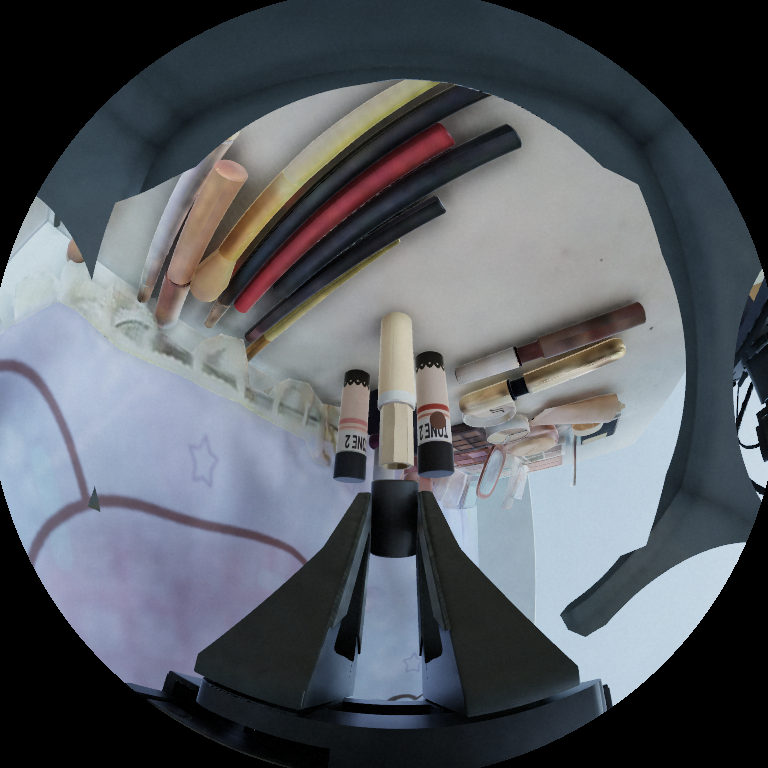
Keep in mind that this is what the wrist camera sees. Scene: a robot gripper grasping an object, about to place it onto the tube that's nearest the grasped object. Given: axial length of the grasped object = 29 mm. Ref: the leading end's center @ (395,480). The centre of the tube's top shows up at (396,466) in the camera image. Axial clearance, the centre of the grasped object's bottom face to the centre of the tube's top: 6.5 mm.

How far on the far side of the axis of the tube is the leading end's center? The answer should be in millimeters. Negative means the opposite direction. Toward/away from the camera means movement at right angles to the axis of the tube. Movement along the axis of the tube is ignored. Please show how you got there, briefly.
Leading end at (395,480), tube at (396,466)
Gap along the axis ≈ 6.5 mm
Pushed straight on, it lands at (395,465)
Its miss has a component of 1.3 px towards the camera
Scale that way ≈ 0.61 px/mm
Offset = 1.3 / 0.61 = 2.1 mm
Final answer: -2.1

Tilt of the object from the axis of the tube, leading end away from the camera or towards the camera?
towards
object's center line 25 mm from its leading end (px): (393,543)
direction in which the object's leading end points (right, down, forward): [0.02, -0.91, 0.40]
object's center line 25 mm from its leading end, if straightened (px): (394,544)
